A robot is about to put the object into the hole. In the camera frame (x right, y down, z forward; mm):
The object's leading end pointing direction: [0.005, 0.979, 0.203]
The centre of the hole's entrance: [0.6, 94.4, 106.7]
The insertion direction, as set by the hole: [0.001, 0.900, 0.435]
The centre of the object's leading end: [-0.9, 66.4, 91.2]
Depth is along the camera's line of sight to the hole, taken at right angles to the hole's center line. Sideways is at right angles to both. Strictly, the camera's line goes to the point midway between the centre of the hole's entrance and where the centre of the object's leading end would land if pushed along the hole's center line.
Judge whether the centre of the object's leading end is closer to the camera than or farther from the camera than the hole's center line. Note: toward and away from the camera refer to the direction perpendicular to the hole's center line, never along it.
closer
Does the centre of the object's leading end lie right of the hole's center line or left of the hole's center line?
left
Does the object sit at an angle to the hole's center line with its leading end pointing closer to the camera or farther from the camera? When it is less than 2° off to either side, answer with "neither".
closer
